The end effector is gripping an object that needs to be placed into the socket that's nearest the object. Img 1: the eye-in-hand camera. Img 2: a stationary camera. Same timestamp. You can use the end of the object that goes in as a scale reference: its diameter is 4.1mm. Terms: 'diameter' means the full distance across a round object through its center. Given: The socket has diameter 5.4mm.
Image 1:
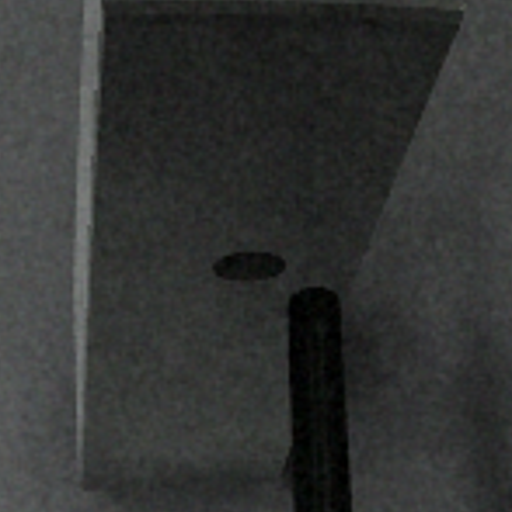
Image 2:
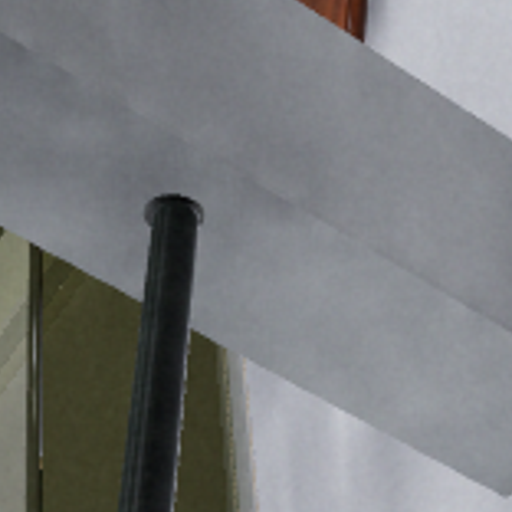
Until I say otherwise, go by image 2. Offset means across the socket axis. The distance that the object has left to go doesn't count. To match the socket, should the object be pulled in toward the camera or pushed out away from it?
Pushed out
